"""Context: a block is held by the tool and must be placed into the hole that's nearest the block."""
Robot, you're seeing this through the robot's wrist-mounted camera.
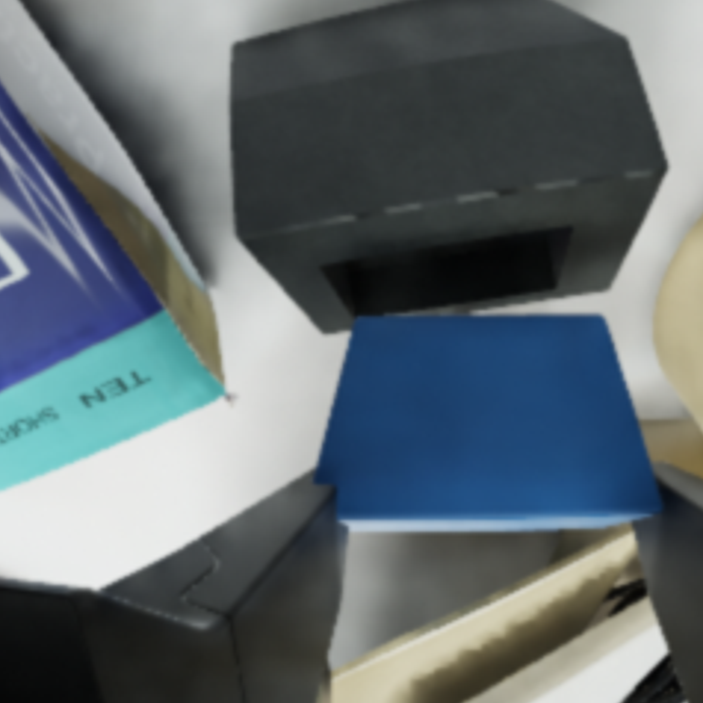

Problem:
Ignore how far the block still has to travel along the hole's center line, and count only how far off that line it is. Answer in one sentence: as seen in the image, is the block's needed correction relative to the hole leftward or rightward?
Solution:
Its needed correction is leftward.

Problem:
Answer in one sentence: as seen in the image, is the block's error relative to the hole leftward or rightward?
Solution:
Its error is rightward.

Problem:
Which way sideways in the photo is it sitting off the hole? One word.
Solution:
right

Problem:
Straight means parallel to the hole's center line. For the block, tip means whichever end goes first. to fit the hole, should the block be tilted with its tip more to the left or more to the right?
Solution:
left

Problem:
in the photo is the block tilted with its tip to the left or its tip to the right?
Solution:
right

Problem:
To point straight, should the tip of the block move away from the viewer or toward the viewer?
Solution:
toward

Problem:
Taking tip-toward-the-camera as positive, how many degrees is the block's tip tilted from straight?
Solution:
-4 degrees

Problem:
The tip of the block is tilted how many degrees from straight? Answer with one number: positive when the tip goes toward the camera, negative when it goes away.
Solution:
-4°

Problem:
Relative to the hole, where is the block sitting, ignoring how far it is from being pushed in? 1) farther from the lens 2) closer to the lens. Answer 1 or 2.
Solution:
2
